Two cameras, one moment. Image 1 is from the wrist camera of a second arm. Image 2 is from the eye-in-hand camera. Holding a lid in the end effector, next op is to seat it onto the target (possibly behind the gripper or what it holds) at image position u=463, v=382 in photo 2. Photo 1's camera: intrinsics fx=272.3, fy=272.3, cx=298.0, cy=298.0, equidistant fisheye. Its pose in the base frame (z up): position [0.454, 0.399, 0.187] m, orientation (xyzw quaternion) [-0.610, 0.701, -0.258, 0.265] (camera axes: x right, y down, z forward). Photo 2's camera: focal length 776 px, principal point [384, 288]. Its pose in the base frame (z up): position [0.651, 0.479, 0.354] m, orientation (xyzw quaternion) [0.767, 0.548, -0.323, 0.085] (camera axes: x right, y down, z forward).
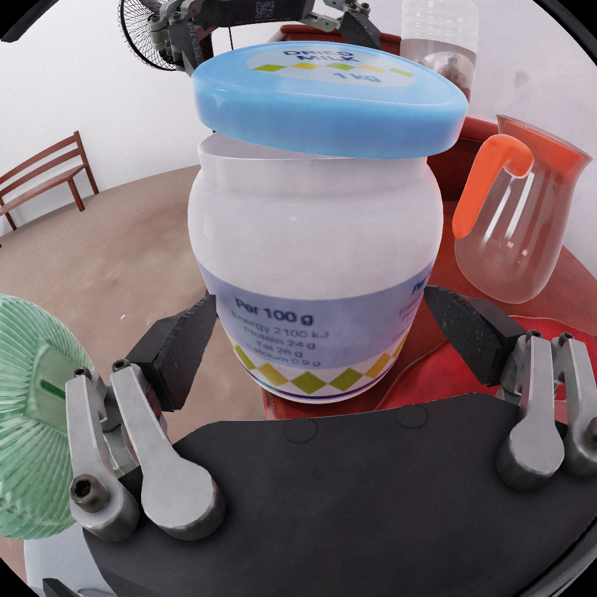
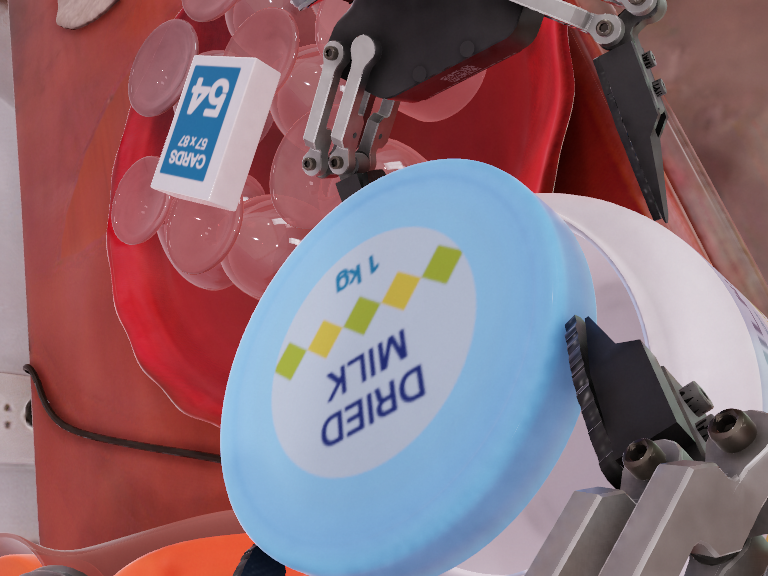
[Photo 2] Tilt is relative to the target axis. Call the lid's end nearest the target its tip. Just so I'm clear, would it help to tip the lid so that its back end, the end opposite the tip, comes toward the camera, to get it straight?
Yes
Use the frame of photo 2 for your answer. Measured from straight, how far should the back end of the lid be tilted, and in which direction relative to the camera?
11°, toward the camera
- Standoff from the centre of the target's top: 18.2 mm
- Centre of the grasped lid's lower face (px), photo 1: [329, 92]
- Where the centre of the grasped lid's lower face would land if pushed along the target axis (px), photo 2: [437, 376]
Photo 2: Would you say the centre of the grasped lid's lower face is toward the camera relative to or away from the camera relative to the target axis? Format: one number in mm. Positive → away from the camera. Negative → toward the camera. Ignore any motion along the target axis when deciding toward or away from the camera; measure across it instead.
9.0
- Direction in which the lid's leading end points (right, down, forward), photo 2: [0.65, 0.45, 0.61]
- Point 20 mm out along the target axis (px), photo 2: [425, 372]
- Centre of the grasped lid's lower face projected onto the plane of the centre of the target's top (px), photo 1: [330, 128]
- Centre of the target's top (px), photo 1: [312, 127]
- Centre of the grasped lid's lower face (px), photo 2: [402, 367]
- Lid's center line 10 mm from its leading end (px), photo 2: [379, 353]
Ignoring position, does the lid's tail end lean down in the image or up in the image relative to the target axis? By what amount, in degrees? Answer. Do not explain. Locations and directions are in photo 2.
13° up
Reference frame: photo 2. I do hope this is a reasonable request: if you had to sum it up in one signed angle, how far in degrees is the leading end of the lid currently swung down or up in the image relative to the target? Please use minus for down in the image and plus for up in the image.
-13°
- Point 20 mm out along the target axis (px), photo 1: [310, 88]
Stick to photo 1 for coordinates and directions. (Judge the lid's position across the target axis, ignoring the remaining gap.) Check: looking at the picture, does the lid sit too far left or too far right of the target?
Too far right
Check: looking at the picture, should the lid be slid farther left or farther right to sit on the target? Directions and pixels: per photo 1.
Farther left
